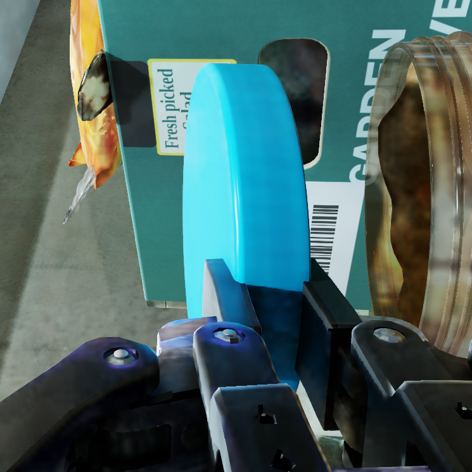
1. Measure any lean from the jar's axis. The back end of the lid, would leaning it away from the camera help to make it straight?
Yes

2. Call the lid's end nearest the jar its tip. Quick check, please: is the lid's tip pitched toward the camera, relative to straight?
No

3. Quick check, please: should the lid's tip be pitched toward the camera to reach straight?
Yes

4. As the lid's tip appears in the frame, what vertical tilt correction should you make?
Tip tilted down

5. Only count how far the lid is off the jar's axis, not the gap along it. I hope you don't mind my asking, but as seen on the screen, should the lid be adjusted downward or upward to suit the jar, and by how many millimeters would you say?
Upward, 10 mm

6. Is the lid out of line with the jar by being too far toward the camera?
No

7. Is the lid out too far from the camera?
Yes

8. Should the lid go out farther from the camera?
No
